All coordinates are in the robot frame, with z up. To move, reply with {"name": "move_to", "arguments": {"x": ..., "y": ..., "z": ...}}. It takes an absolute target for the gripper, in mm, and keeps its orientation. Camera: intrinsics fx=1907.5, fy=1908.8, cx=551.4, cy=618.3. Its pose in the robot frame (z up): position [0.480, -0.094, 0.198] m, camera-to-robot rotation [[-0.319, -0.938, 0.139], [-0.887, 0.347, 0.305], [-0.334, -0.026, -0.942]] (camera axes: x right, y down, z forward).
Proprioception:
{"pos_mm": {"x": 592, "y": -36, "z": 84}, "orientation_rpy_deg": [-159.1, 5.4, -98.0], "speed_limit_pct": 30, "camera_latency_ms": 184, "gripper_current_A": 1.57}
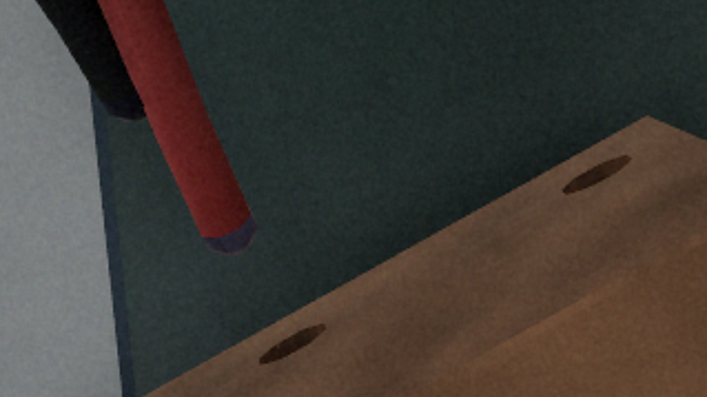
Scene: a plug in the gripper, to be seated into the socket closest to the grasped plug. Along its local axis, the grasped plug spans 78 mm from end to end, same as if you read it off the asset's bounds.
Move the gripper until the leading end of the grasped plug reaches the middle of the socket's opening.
{"name": "move_to", "arguments": {"x": 584, "y": -36, "z": 78}}
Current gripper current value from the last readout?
1.57 A
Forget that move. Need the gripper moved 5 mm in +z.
{"name": "move_to", "arguments": {"x": 592, "y": -36, "z": 89}}
